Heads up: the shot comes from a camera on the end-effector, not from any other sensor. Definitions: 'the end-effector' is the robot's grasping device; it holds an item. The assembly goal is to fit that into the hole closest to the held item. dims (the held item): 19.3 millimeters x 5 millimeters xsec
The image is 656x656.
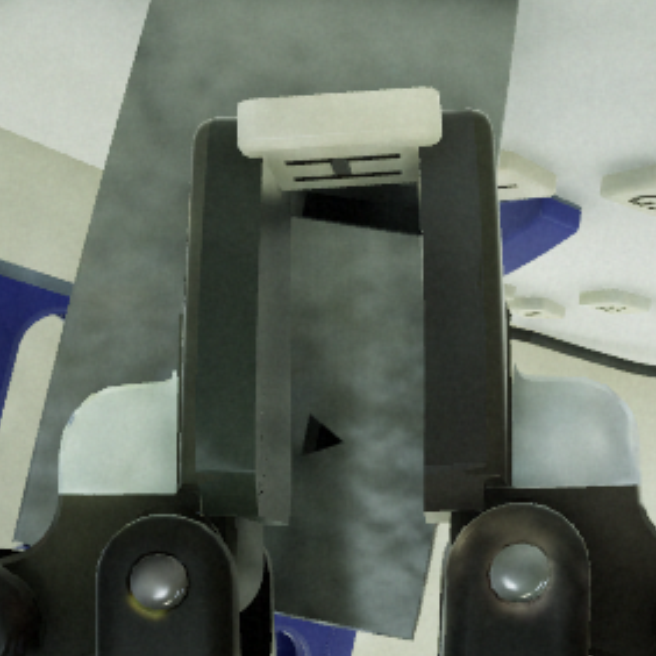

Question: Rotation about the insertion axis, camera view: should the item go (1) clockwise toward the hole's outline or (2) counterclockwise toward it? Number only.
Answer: 1
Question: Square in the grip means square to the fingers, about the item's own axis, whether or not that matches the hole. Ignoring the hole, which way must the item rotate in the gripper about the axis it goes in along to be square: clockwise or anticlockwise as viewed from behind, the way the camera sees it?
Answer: clockwise
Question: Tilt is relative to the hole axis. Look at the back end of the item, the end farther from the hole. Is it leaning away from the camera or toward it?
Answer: Toward it
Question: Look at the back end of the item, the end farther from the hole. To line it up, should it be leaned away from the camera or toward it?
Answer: Away
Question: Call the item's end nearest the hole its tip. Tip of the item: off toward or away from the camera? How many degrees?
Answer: Away, 4°
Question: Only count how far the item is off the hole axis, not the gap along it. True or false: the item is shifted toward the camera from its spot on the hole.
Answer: True
